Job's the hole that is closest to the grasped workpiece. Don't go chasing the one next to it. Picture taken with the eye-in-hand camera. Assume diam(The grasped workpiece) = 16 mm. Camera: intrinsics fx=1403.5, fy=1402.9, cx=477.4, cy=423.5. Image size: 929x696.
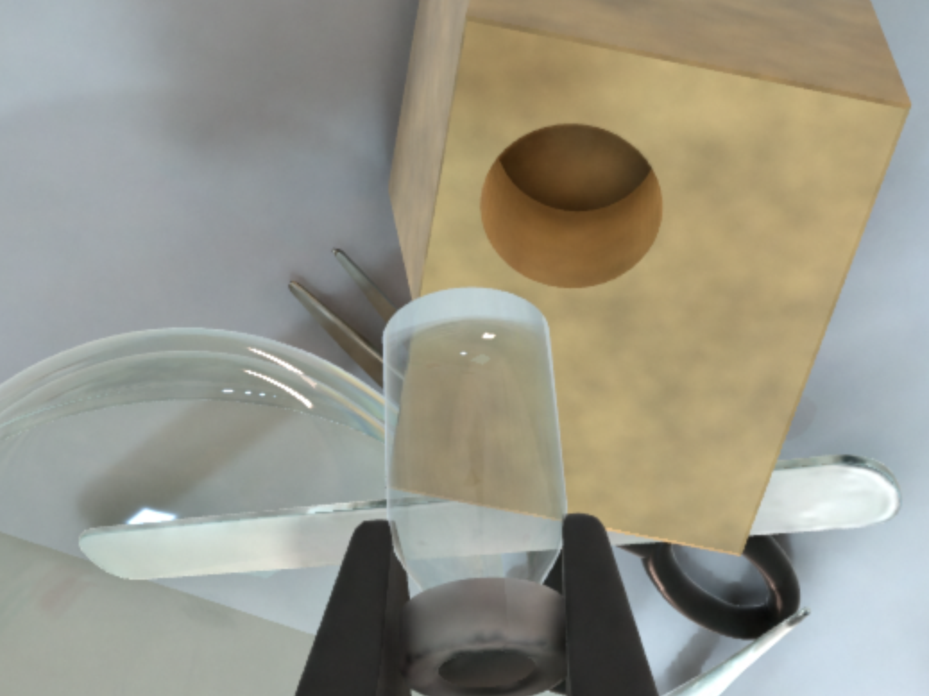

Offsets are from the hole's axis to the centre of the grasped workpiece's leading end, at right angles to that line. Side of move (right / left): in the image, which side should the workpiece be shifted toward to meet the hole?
Right
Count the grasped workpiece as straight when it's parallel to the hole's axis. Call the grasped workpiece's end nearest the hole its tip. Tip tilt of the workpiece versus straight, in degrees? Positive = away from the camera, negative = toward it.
-21°
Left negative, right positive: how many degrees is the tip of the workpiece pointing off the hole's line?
-10°
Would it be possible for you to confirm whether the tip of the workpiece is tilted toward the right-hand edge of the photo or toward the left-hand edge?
It is tilted toward the left-hand edge.
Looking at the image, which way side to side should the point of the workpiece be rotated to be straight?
Right
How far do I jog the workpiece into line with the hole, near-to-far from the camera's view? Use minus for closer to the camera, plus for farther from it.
+3.6 mm
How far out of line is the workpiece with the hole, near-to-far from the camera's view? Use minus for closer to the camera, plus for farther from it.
-3.6 mm
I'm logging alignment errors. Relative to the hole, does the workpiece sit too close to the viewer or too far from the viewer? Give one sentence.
It sits too close to the viewer.
